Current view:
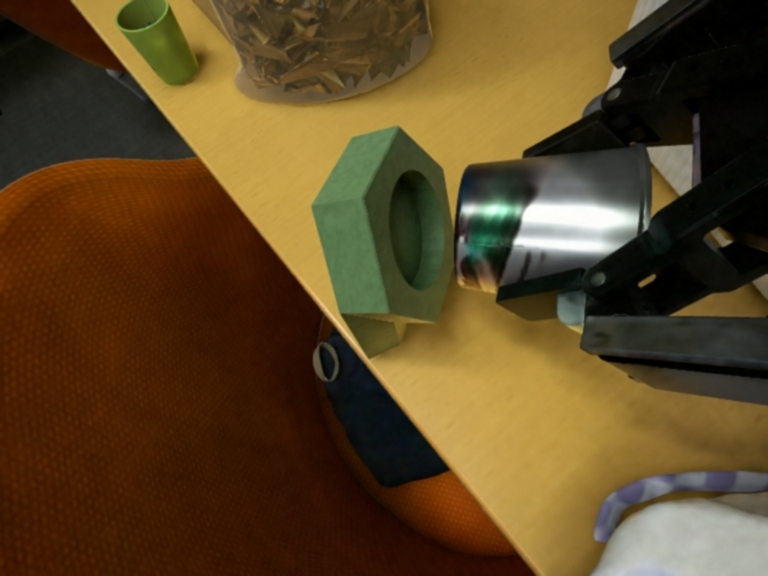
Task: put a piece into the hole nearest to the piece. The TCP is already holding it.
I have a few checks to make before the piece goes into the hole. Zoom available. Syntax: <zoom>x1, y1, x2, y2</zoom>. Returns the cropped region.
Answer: <zoom>270, 50, 680, 460</zoom>
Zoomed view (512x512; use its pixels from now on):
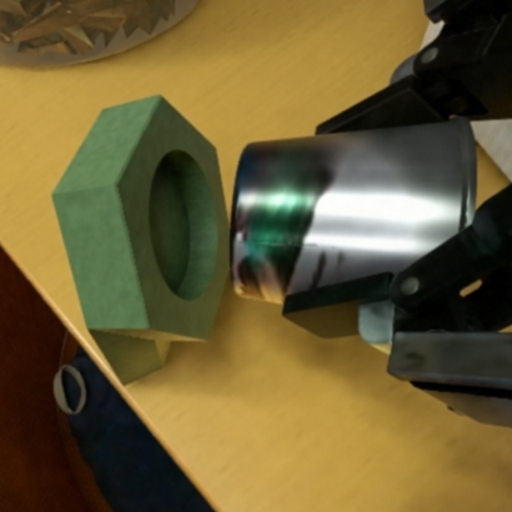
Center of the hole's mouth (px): [187, 225]
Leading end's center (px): [240, 220]
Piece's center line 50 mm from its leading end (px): [395, 227]
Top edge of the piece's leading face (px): [245, 143]
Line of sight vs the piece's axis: 82°
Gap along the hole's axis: 21.3 mm
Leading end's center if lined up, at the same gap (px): [241, 220]
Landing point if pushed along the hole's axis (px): [186, 226]
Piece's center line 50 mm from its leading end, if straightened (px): [396, 203]

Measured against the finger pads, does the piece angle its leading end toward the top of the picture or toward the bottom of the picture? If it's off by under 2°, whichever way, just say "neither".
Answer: Down

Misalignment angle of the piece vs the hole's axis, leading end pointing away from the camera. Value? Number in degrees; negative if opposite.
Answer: -13

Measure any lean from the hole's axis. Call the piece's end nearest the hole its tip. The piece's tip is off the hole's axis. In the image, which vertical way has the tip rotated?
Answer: Up

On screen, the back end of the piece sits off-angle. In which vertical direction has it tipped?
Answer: Down
